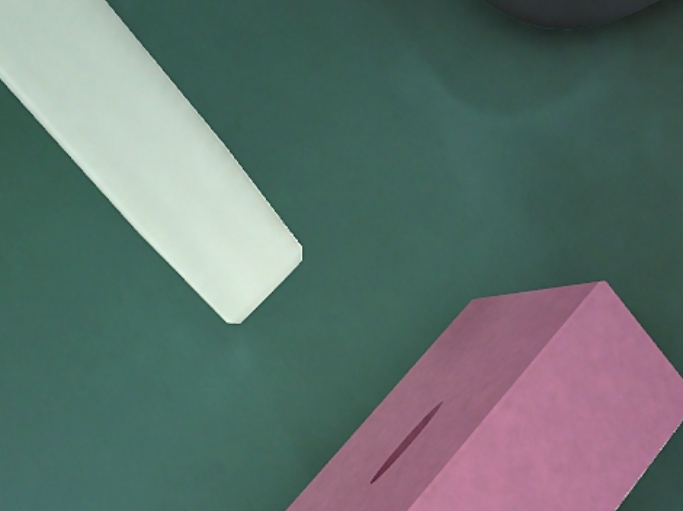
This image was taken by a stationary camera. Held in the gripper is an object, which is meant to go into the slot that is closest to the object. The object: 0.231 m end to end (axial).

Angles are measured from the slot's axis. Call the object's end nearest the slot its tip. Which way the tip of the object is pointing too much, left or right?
It points too much to the left.
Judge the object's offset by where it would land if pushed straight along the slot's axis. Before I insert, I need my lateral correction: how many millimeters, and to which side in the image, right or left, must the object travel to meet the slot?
0.8 mm, left
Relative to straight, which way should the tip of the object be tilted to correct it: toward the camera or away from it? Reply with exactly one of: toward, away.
toward
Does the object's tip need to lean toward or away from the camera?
It needs to lean toward the camera.
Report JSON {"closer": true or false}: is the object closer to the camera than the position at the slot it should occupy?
{"closer": true}
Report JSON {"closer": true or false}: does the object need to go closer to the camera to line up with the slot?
{"closer": false}
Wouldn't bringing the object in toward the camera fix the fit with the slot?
No
